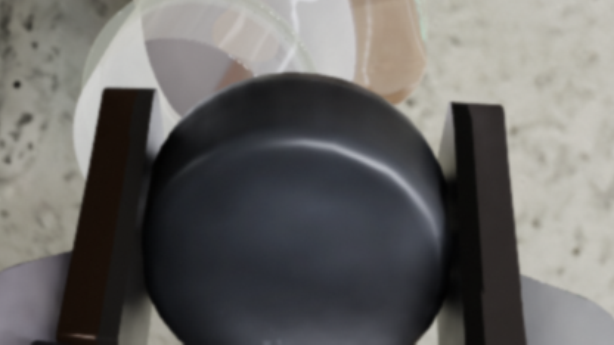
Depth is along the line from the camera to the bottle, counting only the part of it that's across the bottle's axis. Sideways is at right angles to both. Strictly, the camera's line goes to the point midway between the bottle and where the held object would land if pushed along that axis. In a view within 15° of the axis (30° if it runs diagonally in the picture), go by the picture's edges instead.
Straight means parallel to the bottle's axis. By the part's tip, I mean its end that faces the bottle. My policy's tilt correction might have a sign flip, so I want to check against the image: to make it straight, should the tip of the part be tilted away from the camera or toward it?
The tip should be tilted away from the camera.
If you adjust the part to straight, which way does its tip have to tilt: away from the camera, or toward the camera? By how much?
Away from the camera, 6 degrees
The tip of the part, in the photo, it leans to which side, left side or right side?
left
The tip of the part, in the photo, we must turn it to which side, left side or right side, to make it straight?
right
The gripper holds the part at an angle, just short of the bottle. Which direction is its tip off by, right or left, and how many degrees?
Left, 8 degrees
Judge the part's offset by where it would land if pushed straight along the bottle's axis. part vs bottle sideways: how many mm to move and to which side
18 mm, left
